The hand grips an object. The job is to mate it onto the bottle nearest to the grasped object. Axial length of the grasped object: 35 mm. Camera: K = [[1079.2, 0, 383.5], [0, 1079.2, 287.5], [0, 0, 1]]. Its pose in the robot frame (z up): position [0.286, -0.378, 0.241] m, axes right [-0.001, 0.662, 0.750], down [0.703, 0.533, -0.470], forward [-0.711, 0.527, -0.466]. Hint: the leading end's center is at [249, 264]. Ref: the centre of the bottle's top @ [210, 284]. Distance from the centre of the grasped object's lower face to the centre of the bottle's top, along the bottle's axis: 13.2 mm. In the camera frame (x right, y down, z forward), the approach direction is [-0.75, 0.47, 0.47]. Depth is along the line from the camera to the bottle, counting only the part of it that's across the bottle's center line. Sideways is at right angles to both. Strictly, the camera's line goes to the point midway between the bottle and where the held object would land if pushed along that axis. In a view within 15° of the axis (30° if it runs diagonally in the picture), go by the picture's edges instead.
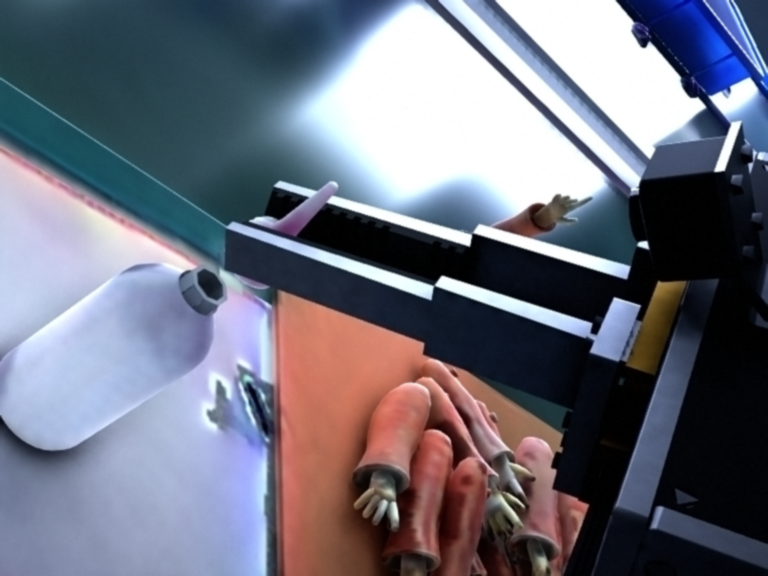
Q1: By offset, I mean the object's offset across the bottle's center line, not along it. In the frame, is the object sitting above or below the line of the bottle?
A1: Below
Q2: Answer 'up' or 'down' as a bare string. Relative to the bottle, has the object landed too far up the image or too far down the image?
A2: down
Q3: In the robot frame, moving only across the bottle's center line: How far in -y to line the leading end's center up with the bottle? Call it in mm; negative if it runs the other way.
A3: 2
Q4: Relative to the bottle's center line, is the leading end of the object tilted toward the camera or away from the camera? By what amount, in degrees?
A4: Away, 2°
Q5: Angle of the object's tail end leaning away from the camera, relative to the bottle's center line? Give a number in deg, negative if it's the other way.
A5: -2
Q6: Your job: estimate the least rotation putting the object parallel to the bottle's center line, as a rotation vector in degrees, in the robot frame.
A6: [-7, 2, 0]
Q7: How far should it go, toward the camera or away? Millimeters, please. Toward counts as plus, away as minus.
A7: +1 mm
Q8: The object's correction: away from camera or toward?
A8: Toward the camera.
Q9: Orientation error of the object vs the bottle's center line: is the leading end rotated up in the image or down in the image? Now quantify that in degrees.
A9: Down, 7°
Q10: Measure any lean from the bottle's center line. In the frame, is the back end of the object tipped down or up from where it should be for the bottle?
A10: up
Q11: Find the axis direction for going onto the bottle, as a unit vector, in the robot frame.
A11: [0.00, 0.00, -1.00]
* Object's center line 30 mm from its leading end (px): [321, 196]
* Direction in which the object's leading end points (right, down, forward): [-0.67, 0.55, 0.50]
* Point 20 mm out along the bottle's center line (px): [262, 248]
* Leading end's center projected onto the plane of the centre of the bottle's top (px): [215, 287]
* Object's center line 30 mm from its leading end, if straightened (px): [331, 207]
